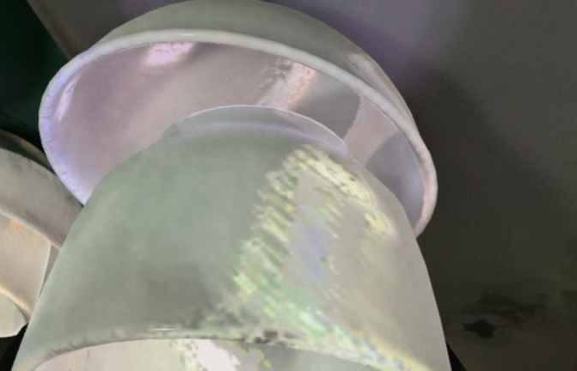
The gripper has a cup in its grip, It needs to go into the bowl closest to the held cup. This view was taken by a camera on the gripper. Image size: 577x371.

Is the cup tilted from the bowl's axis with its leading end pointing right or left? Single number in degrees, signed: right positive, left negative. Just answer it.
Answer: -7
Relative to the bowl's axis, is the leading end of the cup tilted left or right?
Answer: left
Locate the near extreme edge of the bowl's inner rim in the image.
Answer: (261,53)
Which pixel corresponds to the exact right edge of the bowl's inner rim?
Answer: (414,229)
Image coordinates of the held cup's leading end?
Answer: (252,172)
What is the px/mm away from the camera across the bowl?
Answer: 2.5
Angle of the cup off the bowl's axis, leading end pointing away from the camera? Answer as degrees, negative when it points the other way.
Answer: 1
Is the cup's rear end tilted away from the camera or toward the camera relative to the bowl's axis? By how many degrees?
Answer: toward, 1°
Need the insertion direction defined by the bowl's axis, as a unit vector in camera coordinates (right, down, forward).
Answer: [0.20, -0.81, 0.56]
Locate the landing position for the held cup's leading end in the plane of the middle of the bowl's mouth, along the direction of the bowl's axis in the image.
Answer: (258,149)
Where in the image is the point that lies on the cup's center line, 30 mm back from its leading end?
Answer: (241,309)
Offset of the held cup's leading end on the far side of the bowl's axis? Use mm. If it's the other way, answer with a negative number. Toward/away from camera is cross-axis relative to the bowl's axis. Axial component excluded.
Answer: -14.7
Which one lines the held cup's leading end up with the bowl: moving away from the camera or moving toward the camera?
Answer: away
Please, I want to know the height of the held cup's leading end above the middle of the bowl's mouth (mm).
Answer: 6.1 mm
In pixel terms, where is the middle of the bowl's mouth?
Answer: (231,183)
